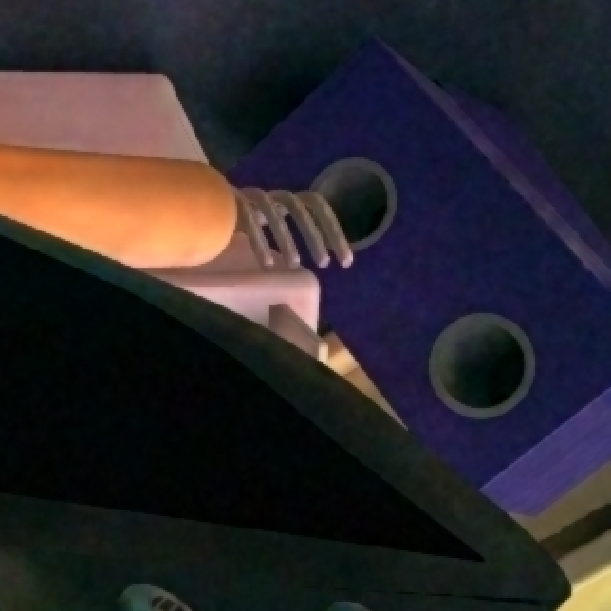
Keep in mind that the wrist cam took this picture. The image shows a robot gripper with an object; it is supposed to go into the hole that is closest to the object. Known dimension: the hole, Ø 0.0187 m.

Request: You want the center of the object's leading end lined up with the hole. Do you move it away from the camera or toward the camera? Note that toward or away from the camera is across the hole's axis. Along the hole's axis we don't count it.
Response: Away
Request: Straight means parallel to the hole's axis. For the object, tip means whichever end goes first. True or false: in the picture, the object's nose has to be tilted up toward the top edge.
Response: False
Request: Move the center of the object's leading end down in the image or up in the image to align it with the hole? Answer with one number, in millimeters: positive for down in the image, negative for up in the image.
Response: 4.5
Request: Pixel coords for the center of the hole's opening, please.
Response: x=481, y=365
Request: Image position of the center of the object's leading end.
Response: x=194, y=213
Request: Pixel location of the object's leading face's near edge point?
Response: x=238, y=230
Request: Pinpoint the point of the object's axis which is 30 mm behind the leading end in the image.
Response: x=68, y=211
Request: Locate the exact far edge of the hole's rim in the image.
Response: x=442, y=348
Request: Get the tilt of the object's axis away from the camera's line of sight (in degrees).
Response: 31°
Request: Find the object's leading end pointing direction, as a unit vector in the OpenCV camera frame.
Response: [0.63, 0.01, 0.78]
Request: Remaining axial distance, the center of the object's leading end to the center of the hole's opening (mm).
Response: 138.0 mm
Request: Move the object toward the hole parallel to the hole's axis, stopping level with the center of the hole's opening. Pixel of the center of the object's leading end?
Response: x=509, y=354
